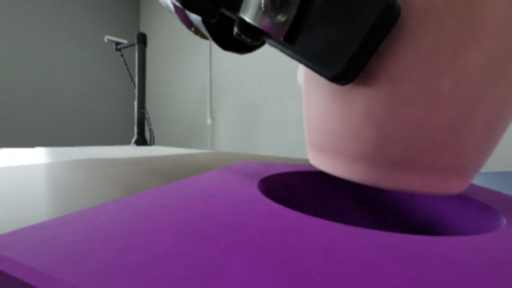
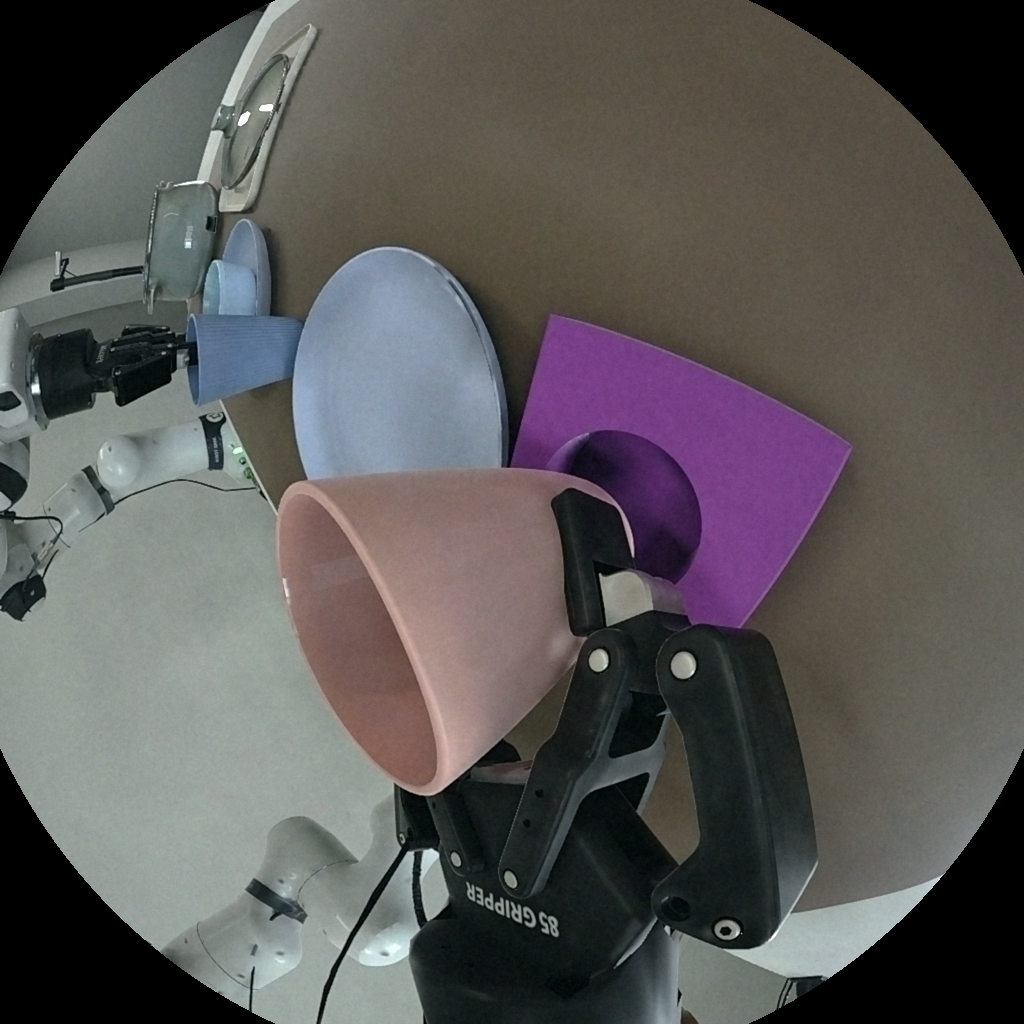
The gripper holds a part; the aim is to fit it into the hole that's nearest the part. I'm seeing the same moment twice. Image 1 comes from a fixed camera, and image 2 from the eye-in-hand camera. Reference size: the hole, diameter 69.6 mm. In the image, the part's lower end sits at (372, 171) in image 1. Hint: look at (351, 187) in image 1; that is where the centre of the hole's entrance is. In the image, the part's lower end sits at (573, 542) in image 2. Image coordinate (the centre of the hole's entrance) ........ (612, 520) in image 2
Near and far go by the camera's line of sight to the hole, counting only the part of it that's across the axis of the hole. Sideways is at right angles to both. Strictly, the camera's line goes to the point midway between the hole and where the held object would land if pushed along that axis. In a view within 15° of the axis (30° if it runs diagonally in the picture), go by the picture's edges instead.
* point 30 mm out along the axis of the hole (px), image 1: (354, 105)
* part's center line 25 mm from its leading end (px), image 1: (383, 111)
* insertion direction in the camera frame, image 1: [-0.02, 1.00, 0.04]
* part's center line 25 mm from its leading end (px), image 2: (536, 560)
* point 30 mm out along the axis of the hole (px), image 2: (577, 550)
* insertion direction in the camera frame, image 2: [0.59, -0.30, 0.75]
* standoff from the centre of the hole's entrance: 4.3 mm
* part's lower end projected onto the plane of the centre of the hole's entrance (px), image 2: (578, 539)
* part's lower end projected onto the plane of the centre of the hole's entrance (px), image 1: (372, 181)

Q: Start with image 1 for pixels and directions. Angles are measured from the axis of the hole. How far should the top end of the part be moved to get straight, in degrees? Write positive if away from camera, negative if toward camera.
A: +3°

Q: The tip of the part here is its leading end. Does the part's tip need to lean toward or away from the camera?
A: It needs to lean toward the camera.

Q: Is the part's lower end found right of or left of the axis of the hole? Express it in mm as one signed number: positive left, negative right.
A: -7.2

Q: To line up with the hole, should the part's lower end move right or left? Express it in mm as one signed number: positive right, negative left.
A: -7.2

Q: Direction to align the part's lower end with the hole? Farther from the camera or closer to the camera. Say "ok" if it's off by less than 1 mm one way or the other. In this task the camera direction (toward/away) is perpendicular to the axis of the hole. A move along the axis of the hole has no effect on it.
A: closer

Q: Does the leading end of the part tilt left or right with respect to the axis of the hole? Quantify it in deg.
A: 7 degrees left

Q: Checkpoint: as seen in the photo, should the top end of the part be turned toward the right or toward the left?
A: left
